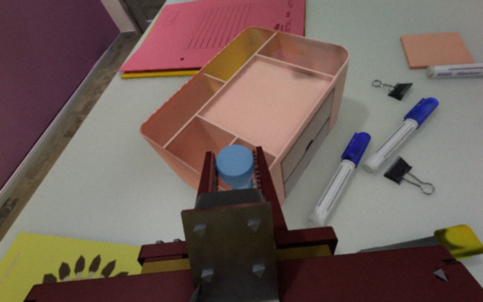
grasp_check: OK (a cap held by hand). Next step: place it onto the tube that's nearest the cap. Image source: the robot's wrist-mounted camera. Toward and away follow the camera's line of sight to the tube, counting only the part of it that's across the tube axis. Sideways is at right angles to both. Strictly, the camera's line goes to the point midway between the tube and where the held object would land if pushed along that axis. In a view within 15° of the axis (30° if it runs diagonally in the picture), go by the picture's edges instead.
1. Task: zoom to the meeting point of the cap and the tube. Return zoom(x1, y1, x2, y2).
zoom(190, 140, 290, 240)
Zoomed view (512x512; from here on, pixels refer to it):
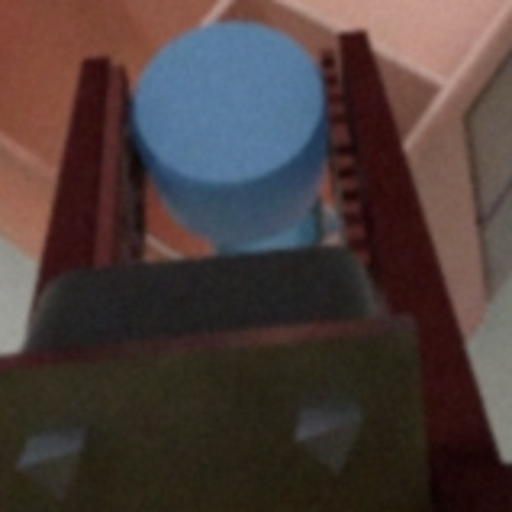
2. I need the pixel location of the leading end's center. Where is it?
(240, 172)
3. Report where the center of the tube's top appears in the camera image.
(267, 224)
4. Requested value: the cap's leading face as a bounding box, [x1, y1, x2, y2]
[158, 101, 324, 249]
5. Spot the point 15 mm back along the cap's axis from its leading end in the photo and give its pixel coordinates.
(232, 121)
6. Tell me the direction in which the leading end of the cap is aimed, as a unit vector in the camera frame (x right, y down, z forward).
[0.06, 0.57, 0.82]
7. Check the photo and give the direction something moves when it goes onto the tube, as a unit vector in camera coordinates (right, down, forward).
[0.19, 0.54, 0.82]
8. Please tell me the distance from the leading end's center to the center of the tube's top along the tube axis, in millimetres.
24.7
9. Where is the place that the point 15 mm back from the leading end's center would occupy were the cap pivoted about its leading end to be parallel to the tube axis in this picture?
(219, 123)
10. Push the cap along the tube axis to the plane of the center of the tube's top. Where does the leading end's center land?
(270, 239)
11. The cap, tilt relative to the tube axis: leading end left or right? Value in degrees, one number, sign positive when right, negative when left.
-7
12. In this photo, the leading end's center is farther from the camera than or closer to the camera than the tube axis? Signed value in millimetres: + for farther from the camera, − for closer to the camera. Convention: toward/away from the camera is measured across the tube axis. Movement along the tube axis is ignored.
-2.8
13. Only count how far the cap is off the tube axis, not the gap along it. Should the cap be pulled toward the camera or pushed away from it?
pushed
